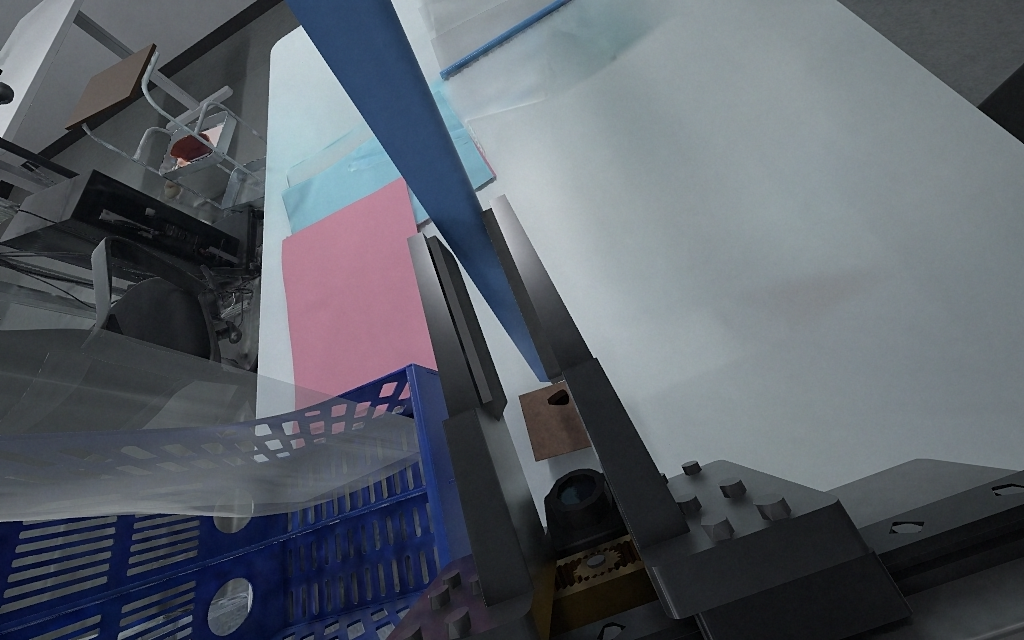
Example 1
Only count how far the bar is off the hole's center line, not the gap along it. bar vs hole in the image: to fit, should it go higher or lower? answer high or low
low

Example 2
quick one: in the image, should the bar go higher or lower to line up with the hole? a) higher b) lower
b

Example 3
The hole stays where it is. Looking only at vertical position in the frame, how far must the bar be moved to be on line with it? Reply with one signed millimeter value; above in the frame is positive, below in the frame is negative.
-12.7 mm

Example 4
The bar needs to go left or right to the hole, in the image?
Right

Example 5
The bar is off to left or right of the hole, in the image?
Left

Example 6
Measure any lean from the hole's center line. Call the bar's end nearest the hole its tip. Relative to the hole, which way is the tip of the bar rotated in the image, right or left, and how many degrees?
Left, 5 degrees

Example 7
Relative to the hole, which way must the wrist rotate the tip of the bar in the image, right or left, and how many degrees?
Right, 5 degrees

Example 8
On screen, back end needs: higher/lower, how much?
Lower, 4°
